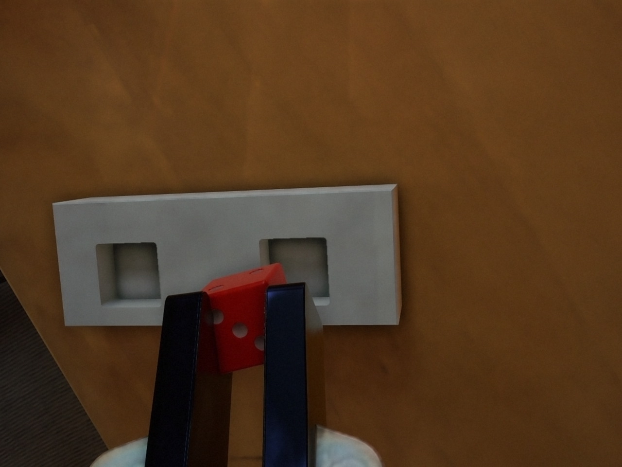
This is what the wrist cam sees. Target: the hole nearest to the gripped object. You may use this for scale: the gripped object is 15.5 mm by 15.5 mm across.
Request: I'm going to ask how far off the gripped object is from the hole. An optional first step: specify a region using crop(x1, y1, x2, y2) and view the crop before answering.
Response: crop(160, 210, 330, 380)
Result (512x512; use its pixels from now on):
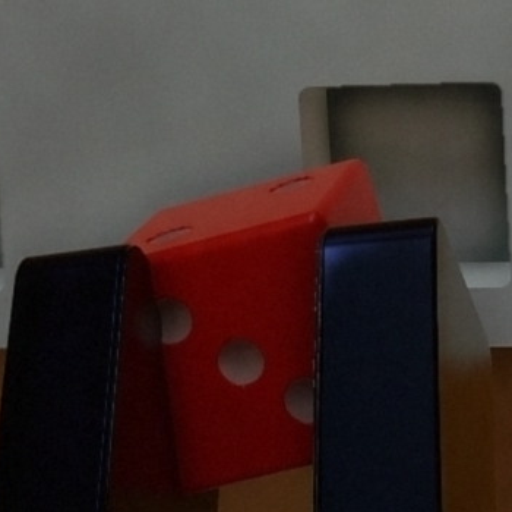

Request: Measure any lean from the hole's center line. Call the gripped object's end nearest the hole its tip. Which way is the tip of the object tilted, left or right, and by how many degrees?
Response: Left, 3 degrees

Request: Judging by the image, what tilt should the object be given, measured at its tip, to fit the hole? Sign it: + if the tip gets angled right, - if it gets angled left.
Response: 3°

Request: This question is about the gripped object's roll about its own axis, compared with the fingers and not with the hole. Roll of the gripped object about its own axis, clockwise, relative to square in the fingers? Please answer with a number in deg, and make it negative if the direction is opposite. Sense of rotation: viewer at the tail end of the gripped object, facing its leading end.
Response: -9

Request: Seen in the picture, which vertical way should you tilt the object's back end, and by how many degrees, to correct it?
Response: Up, 3°

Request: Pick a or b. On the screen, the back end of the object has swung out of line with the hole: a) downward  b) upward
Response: a

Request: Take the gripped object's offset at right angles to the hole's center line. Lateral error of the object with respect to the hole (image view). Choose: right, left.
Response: Left

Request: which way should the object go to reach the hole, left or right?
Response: right

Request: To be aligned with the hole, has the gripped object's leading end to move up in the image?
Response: yes

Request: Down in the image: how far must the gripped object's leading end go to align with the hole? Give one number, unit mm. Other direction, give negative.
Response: -1.5

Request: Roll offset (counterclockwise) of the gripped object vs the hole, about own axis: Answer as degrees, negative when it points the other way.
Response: 13

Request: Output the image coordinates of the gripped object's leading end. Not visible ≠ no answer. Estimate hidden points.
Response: [291, 288]

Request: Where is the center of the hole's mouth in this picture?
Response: [404, 186]

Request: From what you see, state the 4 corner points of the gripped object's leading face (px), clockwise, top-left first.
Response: [153, 209], [365, 153], [429, 367], [219, 418]

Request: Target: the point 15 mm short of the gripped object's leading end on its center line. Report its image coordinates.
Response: [239, 358]

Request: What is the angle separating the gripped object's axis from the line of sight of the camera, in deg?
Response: 21°

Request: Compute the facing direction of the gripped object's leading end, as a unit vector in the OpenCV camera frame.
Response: [0.13, -0.18, 0.98]

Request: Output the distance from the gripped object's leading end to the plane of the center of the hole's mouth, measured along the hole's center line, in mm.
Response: 29.1 mm

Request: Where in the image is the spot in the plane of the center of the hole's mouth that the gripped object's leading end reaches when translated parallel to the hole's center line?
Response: [382, 204]

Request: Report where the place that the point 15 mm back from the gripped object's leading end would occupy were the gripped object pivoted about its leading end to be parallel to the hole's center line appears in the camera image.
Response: [227, 347]
